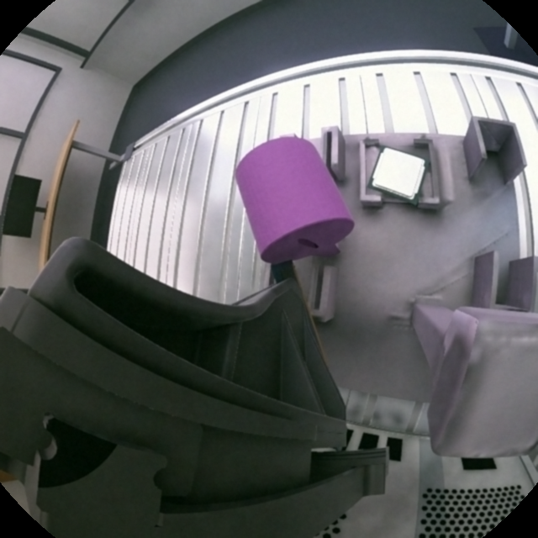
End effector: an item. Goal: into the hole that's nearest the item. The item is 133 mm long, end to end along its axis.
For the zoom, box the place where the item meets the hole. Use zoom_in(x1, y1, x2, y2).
zoom_in(220, 190, 340, 310)
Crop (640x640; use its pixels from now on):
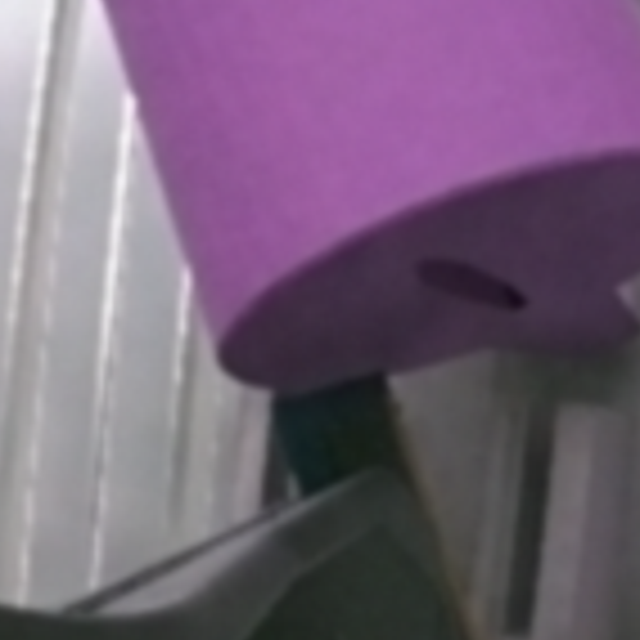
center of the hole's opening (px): x=475, y=287
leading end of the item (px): x=331, y=384
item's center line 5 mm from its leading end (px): x=347, y=429
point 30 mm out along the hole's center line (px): x=578, y=561
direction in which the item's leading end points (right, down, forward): [-0.34, -0.94, 0.02]
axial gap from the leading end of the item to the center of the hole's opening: 3.9 mm
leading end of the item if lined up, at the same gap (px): x=489, y=320
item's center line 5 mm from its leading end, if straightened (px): x=346, y=428
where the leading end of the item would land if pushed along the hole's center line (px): x=319, y=351

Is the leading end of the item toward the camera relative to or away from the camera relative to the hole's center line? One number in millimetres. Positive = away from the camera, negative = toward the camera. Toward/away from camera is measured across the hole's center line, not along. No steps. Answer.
+2.8

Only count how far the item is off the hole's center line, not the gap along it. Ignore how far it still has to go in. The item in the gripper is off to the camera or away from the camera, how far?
Away from the camera, 2.8 mm.

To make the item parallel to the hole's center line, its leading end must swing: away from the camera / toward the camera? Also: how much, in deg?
away, 12.9 degrees

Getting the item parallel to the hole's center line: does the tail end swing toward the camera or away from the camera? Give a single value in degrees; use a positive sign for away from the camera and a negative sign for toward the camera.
-12.9
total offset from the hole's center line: 17.8 mm
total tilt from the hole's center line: 12.9 degrees
